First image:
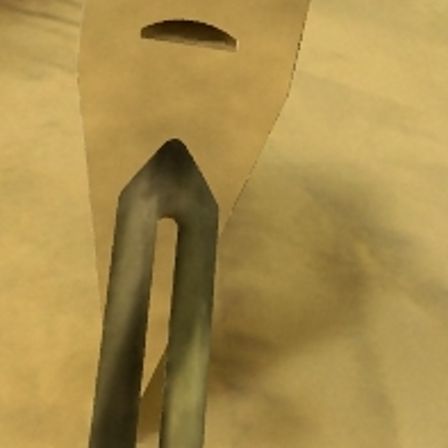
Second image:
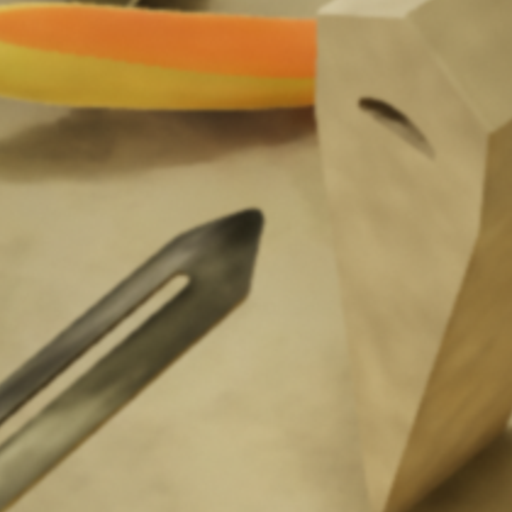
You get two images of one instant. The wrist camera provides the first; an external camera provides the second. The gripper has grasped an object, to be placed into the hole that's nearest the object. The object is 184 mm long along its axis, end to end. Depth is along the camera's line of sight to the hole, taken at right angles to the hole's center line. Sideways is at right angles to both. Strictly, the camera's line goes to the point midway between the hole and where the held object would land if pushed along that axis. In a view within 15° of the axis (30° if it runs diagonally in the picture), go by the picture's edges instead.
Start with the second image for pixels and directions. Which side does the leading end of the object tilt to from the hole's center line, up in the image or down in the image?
Up
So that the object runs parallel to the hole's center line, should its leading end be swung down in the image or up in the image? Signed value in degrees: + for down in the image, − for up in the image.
+7.8
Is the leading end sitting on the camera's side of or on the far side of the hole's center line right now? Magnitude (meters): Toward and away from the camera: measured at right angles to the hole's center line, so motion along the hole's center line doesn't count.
Far side, 0.0004 m
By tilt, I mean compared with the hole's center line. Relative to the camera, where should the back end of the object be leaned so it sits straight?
Toward the camera
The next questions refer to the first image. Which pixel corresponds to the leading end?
(175, 140)
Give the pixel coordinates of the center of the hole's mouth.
(190, 32)
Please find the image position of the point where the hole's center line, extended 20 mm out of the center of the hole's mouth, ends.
(176, 155)
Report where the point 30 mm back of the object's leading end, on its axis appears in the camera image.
(144, 415)
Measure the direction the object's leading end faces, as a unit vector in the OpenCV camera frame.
[0.08, -0.75, 0.65]
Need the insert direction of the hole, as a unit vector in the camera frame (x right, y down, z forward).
[0.06, -0.60, 0.80]
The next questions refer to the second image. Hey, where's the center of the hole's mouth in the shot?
(396, 122)
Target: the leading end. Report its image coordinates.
(261, 212)
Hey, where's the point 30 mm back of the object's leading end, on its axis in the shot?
(9, 435)
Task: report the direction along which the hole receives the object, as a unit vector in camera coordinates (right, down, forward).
[0.71, -0.43, 0.55]
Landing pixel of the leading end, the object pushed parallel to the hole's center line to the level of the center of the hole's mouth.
(395, 123)
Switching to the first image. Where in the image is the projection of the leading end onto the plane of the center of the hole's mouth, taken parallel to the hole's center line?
(188, 34)
